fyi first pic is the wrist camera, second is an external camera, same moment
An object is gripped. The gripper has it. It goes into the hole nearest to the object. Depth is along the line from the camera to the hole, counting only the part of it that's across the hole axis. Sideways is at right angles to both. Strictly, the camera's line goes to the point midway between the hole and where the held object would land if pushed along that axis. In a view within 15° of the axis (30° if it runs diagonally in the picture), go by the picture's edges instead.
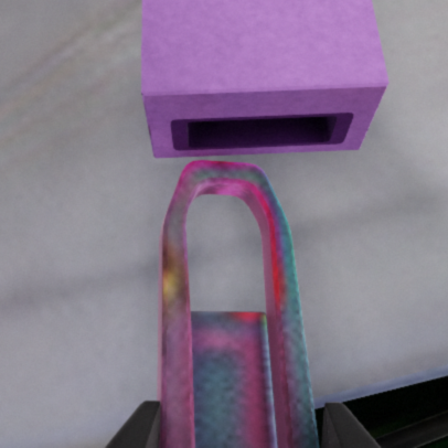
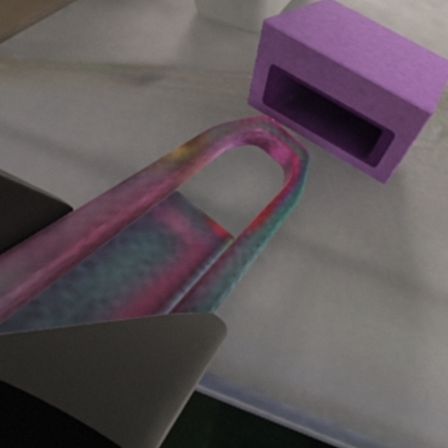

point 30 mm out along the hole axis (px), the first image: (274, 282)
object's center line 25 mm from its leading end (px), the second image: (225, 194)
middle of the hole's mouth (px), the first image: (260, 132)
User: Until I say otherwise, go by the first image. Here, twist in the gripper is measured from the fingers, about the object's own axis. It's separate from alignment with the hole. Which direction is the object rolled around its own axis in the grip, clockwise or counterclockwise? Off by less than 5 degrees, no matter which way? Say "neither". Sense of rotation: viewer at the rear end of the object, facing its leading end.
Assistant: clockwise
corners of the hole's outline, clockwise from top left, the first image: (186, 122), (338, 115), (329, 141), (188, 147)
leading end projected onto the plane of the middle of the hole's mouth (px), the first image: (220, 163)
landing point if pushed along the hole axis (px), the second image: (286, 138)
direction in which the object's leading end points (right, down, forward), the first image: [-0.05, -0.90, 0.43]
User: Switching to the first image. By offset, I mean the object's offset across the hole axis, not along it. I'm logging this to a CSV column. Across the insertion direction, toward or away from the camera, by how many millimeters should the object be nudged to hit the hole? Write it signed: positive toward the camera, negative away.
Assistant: 12
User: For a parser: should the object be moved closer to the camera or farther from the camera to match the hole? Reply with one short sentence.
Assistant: It should be moved closer to the camera.
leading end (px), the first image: (221, 167)
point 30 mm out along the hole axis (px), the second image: (254, 185)
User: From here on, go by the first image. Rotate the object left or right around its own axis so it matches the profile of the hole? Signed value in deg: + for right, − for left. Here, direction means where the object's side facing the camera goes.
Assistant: -13
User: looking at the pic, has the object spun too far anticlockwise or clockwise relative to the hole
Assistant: clockwise
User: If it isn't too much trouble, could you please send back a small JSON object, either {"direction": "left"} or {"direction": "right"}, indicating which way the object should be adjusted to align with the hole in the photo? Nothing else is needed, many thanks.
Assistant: {"direction": "right"}
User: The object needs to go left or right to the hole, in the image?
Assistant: Right
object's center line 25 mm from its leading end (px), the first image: (228, 282)
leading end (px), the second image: (284, 140)
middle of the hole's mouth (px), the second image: (324, 117)
